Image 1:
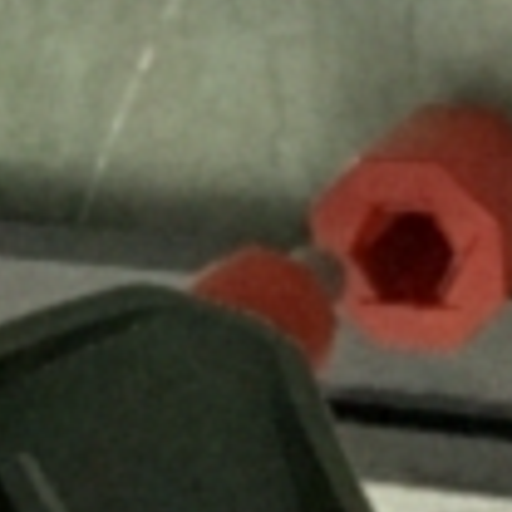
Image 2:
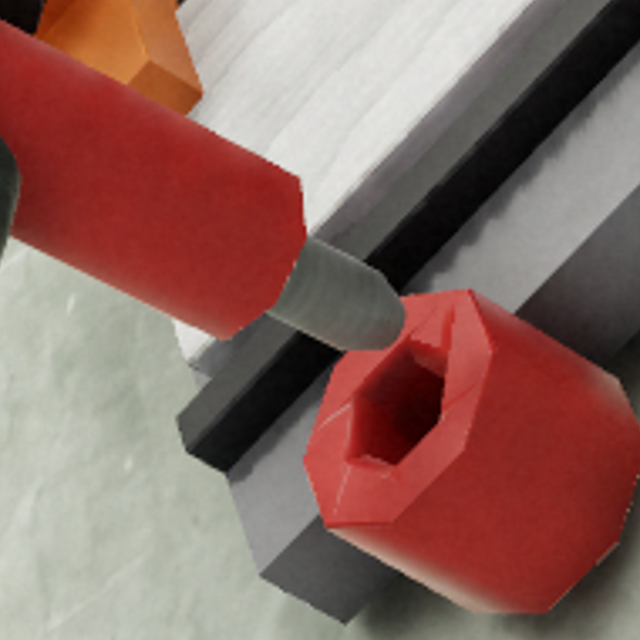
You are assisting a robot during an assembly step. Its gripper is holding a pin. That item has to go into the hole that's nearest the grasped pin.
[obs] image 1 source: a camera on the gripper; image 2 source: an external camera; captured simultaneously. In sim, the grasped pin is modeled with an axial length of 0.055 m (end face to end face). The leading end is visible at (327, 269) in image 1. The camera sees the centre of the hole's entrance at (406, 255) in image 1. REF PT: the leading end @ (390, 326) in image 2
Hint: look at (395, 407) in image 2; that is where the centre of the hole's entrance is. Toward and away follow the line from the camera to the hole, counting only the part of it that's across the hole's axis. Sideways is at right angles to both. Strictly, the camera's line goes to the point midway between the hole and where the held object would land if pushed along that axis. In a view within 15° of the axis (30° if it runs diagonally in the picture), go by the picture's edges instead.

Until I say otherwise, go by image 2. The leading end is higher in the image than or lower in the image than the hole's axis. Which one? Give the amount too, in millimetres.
5 mm higher
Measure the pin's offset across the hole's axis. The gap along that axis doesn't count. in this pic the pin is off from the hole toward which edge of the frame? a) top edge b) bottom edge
a
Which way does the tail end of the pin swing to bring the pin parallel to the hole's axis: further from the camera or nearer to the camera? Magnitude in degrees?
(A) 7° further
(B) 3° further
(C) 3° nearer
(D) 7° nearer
B
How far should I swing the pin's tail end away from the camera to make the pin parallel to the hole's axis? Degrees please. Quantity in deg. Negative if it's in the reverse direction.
+3
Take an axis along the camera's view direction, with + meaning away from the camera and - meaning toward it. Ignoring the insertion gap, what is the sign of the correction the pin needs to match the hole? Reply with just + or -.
+
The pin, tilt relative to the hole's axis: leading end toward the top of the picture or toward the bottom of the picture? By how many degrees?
3° up
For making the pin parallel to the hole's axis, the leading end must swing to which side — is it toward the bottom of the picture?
yes
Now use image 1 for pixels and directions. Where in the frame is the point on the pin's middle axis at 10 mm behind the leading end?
(281, 307)
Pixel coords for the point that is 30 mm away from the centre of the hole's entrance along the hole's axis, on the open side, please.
(258, 404)
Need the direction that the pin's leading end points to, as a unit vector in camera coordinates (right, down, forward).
[0.39, -0.26, 0.88]
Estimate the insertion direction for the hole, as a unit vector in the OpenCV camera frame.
[0.41, -0.33, 0.85]
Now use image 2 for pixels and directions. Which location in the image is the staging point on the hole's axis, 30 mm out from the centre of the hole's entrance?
(65, 211)
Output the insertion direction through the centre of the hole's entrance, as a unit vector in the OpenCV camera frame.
[0.78, 0.47, 0.41]
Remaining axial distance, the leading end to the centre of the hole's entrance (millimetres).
5 mm
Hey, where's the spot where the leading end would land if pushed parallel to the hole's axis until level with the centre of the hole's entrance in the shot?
(446, 360)
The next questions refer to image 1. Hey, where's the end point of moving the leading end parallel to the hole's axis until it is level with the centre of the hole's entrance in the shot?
(351, 246)
